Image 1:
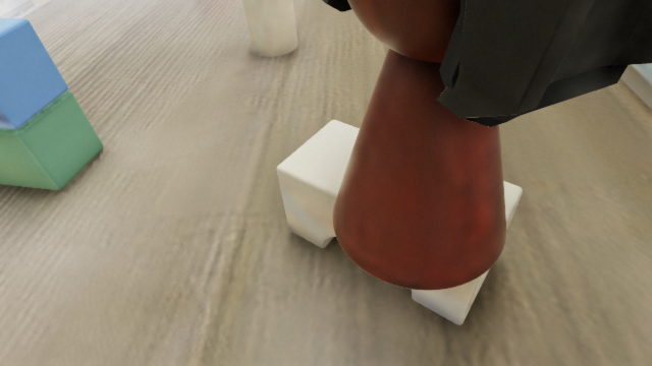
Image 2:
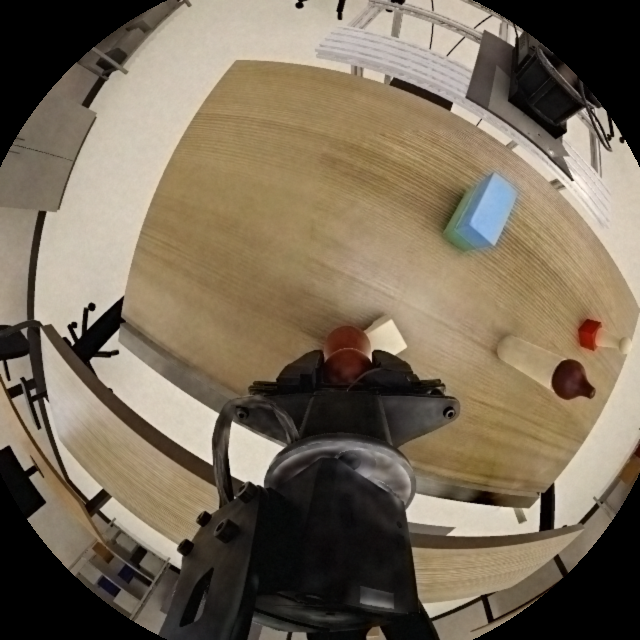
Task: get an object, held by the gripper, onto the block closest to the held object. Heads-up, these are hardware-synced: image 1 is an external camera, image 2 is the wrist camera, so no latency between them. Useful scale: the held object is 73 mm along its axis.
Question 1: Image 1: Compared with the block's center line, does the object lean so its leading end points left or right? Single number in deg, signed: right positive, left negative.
1

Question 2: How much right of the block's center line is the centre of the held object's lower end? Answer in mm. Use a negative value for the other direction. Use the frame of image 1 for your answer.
6.8

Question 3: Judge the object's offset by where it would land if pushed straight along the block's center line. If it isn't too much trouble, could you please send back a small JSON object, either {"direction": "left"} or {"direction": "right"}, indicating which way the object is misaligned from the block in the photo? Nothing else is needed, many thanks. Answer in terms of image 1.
{"direction": "right"}

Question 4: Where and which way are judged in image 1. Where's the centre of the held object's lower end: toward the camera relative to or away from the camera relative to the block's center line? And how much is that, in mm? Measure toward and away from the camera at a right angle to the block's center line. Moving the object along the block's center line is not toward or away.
toward, 17.6 mm

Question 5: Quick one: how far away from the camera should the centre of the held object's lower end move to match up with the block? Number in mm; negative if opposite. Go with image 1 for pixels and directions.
17.6
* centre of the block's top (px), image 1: (392, 176)
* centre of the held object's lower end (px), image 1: (415, 219)
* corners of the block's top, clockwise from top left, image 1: (274, 167), (332, 117), (525, 186), (485, 265)
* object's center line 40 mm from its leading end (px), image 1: (437, 58)
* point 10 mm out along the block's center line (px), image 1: (394, 147)
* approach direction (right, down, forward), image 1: [0.06, 0.72, 0.69]
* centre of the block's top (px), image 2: (369, 352)
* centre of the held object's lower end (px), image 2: (347, 348)
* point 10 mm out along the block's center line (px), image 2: (370, 355)
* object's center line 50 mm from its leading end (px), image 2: (348, 370)
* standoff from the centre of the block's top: 3.2 mm
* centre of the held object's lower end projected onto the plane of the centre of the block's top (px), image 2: (347, 347)
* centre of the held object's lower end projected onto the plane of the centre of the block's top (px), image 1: (414, 227)

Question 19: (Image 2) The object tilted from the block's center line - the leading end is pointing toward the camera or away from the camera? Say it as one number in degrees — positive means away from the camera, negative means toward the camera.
0
